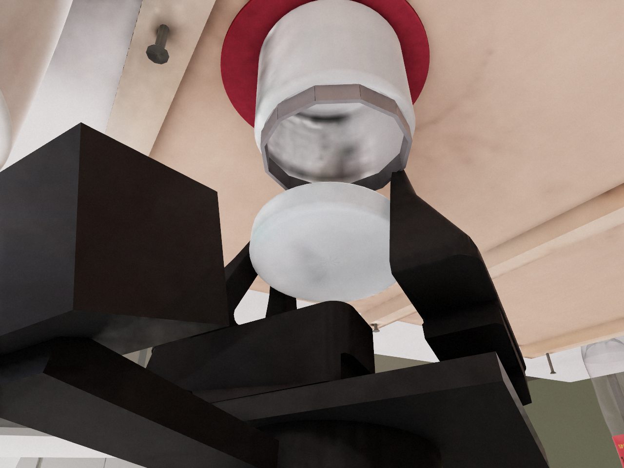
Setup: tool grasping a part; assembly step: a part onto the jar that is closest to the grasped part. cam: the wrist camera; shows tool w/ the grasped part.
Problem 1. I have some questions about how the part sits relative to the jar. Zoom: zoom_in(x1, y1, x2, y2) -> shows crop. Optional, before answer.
zoom_in(210, 70, 490, 350)
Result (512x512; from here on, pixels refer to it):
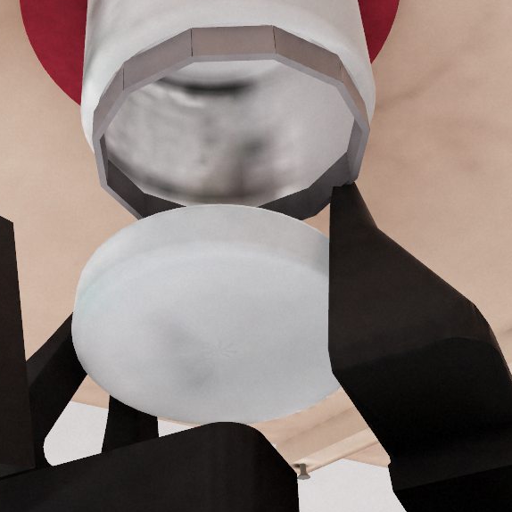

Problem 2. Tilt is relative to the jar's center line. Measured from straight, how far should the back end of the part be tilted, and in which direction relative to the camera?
10°, away from the camera

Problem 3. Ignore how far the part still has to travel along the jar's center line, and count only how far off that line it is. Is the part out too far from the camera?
Yes

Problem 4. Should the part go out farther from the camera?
No

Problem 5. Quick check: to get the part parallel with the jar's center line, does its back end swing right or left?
right
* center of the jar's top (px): (229, 158)
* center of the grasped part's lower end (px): (218, 310)
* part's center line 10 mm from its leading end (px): (218, 347)
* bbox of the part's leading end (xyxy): [76, 204, 363, 389]
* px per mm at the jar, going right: 5.1
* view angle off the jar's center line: 49°
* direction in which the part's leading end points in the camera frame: [0.03, -0.76, 0.65]
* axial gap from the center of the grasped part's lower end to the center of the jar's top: 19.2 mm
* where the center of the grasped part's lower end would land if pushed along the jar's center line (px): (215, 236)
